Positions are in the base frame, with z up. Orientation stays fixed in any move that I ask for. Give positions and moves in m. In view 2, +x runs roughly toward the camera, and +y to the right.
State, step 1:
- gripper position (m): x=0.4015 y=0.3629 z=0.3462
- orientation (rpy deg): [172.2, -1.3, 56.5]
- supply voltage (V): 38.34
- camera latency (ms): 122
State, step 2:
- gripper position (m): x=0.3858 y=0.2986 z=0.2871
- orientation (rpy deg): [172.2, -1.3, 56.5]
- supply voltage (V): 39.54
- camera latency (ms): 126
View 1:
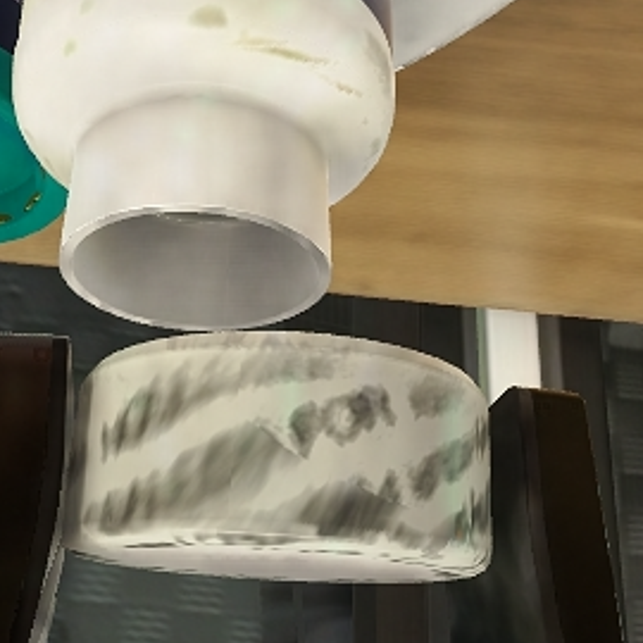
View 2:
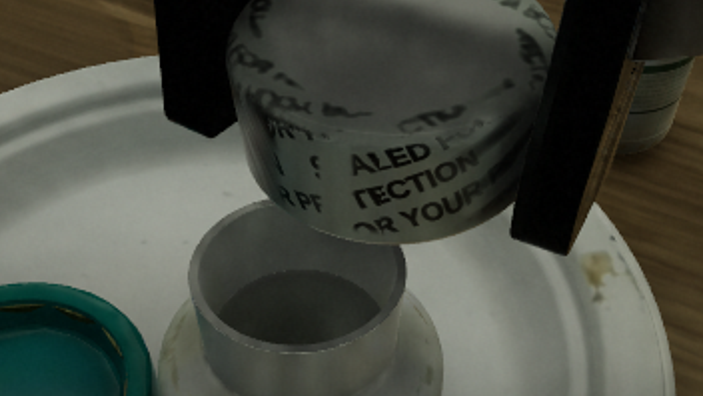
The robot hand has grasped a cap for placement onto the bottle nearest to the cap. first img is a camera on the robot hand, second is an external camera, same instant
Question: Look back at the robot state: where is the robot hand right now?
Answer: x=0.3858 y=0.2986 z=0.2871

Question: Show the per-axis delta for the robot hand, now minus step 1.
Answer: x=-0.0157 y=-0.0643 z=-0.0591

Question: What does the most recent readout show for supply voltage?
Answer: 39.54 V

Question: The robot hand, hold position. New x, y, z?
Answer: x=0.3858 y=0.2986 z=0.2871
